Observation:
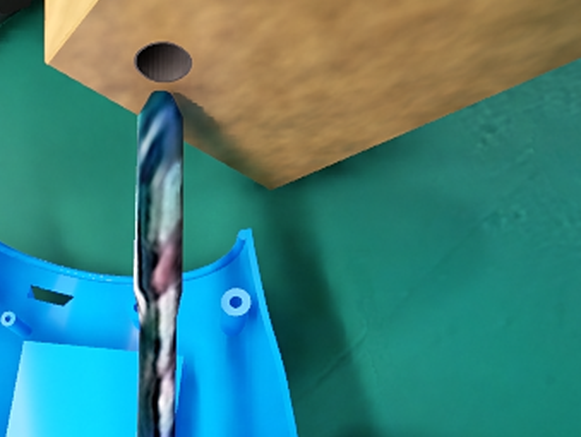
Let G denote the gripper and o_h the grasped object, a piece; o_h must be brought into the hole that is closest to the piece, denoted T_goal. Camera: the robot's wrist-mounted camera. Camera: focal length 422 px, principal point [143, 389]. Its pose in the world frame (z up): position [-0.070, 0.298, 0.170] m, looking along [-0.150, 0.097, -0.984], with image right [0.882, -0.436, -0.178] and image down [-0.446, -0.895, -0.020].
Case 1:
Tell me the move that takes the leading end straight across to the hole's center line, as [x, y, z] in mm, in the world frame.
[1.4, -0.7, 8.2]

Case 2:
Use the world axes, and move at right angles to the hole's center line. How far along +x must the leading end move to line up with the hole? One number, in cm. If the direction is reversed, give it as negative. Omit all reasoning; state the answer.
+0.14

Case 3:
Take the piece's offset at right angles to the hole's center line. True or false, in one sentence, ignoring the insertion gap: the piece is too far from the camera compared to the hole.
True, it is too far from the camera.

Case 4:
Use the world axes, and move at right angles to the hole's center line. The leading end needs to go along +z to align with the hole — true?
Yes

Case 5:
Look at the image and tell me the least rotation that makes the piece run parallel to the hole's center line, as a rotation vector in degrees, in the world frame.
[-3, 1, 2]

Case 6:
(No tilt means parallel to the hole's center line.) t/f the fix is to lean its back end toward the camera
true
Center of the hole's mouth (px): [163, 63]
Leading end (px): [161, 95]
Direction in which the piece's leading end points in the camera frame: [0.01, -1.00, -0.04]
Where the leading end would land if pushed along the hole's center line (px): [161, 88]
